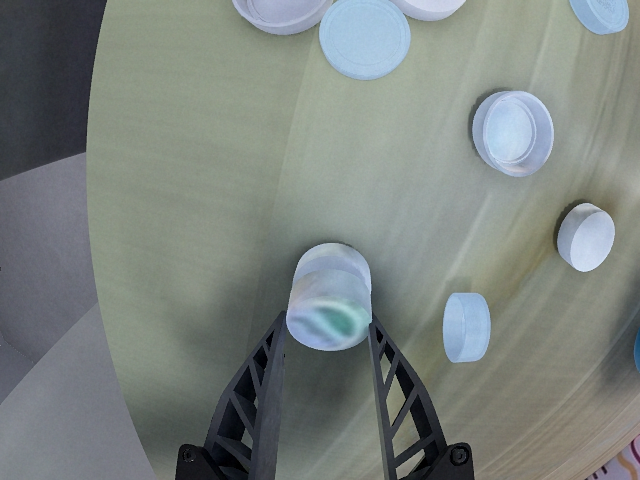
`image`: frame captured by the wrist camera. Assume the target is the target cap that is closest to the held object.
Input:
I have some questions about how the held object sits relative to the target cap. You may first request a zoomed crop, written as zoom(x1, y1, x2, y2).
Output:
zoom(260, 220, 400, 360)
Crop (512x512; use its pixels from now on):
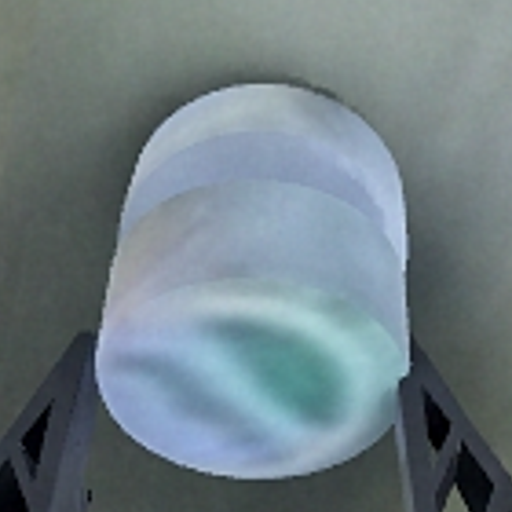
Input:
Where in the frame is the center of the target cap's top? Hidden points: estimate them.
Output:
(261, 261)
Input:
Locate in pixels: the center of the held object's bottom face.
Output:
(257, 290)
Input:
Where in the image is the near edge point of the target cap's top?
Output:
(274, 132)
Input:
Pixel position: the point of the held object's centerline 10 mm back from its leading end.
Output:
(253, 356)
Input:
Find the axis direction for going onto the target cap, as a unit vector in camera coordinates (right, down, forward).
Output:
[0.09, -0.40, 0.91]
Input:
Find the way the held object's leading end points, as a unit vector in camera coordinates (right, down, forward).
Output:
[0.06, -0.56, 0.83]
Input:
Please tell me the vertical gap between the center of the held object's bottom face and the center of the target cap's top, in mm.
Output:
6.5
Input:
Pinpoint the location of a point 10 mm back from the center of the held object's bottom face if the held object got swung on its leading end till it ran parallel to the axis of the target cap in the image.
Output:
(251, 344)
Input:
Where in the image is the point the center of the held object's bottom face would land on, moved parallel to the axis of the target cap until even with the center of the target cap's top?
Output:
(260, 258)
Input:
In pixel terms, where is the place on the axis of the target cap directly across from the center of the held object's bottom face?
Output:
(257, 292)
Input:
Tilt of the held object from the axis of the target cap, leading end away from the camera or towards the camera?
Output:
Towards
